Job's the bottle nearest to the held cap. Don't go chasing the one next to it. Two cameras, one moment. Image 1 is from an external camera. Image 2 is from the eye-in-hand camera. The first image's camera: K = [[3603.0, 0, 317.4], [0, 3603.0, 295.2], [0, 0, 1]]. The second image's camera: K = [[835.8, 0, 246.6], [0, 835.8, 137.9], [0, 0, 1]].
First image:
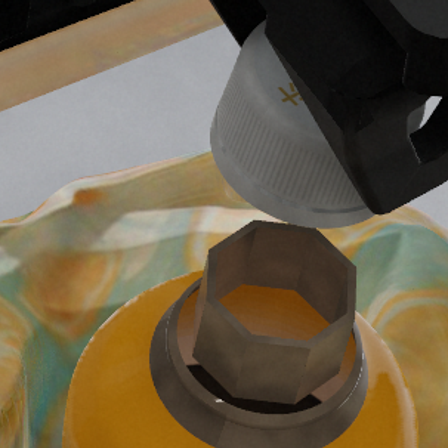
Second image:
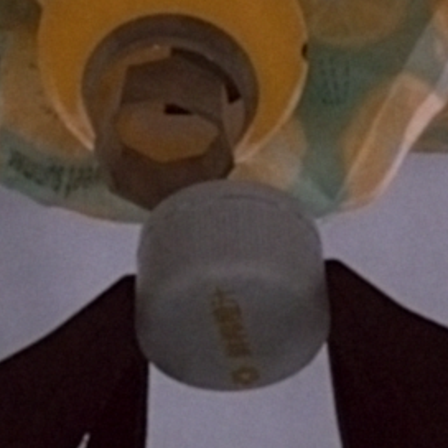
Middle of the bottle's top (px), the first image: [282, 283]
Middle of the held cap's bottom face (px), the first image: [304, 154]
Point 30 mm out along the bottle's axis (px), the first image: [312, 170]
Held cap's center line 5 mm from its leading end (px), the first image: [312, 133]
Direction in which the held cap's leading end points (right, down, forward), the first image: [-0.25, 0.63, 0.74]
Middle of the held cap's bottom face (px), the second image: [229, 246]
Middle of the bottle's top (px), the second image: [164, 157]
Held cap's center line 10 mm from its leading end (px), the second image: [231, 291]
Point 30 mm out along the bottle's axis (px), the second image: [154, 265]
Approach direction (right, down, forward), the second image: [-0.03, -0.52, 0.85]
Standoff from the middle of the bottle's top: 16.0 mm
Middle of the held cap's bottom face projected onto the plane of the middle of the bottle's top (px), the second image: [227, 193]
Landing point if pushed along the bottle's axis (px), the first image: [288, 214]
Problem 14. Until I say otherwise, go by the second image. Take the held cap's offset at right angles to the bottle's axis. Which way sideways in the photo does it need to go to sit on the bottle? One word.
left
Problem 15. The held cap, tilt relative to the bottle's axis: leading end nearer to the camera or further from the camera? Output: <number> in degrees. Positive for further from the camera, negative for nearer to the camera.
-6.9
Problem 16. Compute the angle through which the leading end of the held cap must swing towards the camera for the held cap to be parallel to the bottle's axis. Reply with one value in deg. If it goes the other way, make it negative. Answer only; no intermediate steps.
-6.9
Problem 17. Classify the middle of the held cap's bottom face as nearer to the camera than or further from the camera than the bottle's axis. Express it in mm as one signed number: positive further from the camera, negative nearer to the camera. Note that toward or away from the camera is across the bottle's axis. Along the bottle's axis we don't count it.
7.4
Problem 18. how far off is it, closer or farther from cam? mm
farther, 7.4 mm
